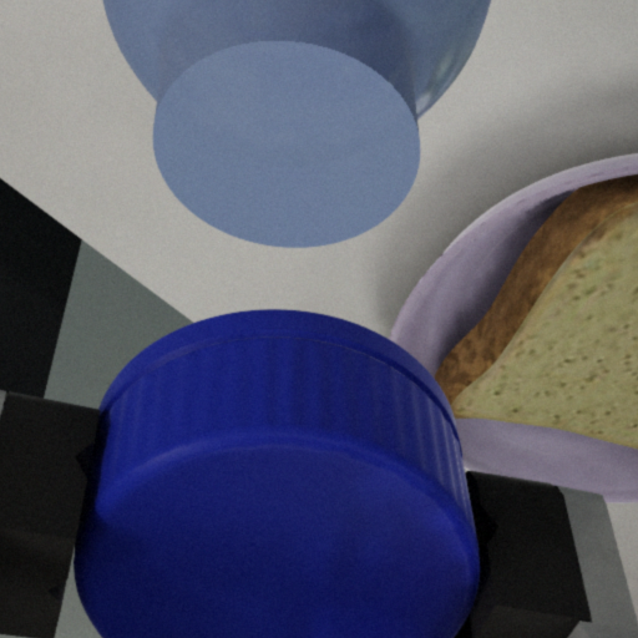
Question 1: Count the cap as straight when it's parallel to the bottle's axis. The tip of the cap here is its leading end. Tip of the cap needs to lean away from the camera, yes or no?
No
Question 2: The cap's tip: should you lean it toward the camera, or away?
toward
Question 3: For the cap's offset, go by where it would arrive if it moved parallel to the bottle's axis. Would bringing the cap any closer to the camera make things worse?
No
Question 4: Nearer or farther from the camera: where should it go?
nearer
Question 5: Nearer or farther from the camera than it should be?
farther
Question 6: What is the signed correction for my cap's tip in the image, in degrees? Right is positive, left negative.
2°
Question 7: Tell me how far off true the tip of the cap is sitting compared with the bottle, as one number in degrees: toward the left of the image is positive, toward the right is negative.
2°
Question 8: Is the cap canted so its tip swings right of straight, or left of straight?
Left
